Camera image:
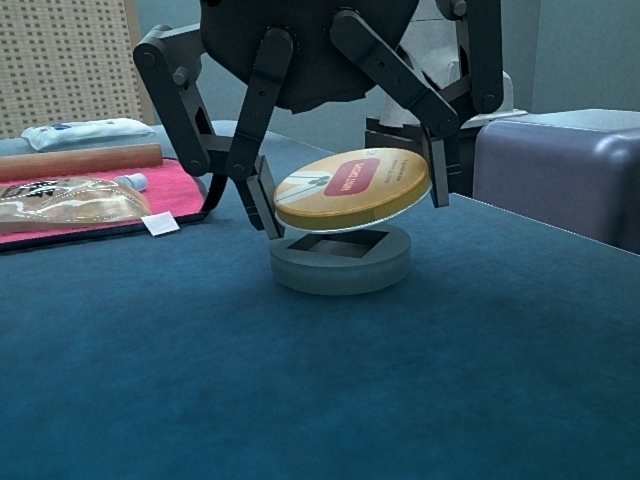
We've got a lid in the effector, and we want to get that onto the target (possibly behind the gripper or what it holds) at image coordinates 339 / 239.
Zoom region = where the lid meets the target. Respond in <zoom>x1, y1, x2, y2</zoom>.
<zoom>190, 130, 490, 430</zoom>
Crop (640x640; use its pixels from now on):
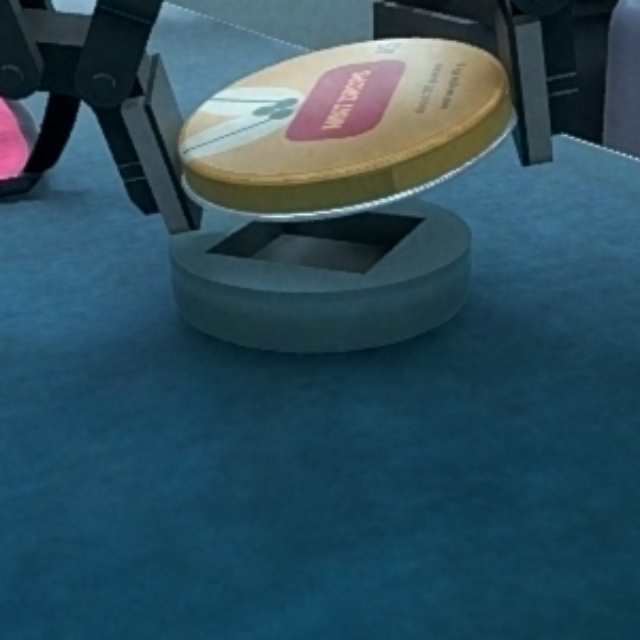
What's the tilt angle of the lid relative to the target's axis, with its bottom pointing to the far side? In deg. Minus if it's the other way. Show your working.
If it were straight, the lid would be seen about 76° from end-on
It's seen about 67° from end-on
Its tail end leans 76 - 67 = 9° to the near side, so its bottom points to the far side
=> 9
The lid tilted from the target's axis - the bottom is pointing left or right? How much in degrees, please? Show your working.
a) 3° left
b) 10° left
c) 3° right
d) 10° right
Bottom at (345,136)
10 mm back along its center line: (336,96)
If it were straight, that would be at (344,93)
The difference has a component of 8.0 px left
At about 4.46 px/mm, that's 8.0 / 4.46 = 1.8 mm
Its tail end leans asin(1.8 / 10) = 10° that way, so its bottom points right
=> d
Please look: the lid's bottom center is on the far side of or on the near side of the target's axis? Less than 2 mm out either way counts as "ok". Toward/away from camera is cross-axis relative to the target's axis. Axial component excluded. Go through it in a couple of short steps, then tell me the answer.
Bottom at (345,136), target at (318,234)
Gap along the axis ≈ 26.8 mm
Pushed straight on, it lands at (348,246)
Its miss has a component of 13.1 px to the near side
Scale that way ≈ 1.41 px/mm
Offset = 13.1 / 1.41 = 9.3 mm
=> Near side
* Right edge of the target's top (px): (471,229)
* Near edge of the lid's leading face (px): (356,214)
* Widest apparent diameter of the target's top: 305 px
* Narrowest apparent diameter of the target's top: 102 px
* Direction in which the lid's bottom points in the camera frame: [0.23, 0.86, 0.46]
